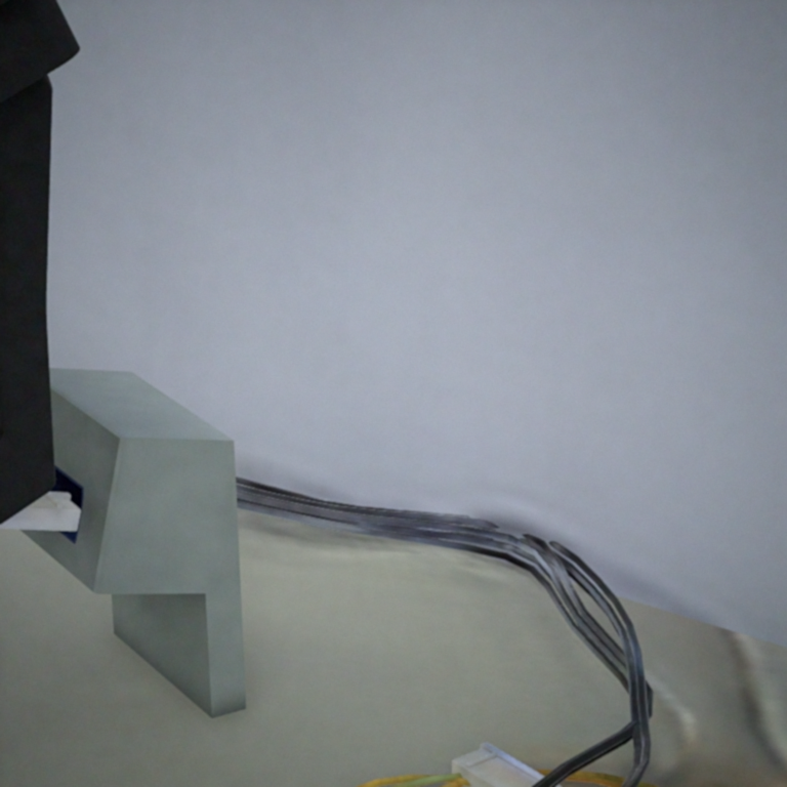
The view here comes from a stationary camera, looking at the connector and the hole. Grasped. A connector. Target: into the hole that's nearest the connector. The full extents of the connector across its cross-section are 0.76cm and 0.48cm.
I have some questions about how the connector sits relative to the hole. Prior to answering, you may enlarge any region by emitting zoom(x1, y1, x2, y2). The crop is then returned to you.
zoom(0, 440, 160, 600)
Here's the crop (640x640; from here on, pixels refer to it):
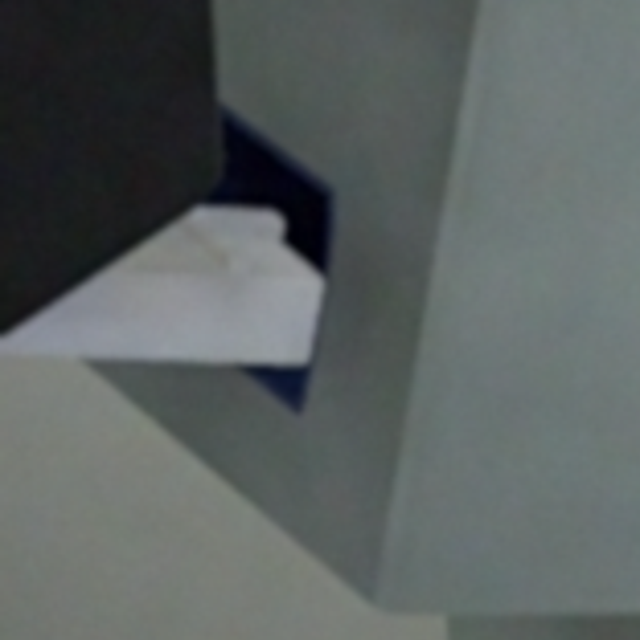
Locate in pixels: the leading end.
(297, 288)
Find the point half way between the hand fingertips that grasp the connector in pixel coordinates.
(49, 249)
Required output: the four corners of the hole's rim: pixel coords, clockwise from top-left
(220, 111), (334, 200), (299, 405), (185, 312)
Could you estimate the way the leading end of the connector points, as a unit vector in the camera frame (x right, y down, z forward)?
[0.85, 0.06, 0.53]
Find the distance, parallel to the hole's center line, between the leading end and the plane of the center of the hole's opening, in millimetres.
2.6 mm
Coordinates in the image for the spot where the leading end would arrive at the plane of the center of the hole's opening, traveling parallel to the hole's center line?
(349, 288)
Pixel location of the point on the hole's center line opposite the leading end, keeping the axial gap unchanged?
(207, 256)
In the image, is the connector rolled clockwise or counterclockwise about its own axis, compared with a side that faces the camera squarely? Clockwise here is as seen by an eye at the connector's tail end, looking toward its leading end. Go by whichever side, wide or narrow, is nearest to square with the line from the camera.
Clockwise
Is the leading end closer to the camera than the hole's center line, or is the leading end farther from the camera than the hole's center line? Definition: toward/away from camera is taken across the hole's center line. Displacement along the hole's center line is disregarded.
Closer
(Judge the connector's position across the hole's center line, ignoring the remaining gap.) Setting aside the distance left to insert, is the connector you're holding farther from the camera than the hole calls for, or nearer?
Nearer
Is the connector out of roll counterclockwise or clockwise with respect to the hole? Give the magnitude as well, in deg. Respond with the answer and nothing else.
0 degrees
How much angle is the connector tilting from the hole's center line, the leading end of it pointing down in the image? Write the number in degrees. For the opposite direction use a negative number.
+1
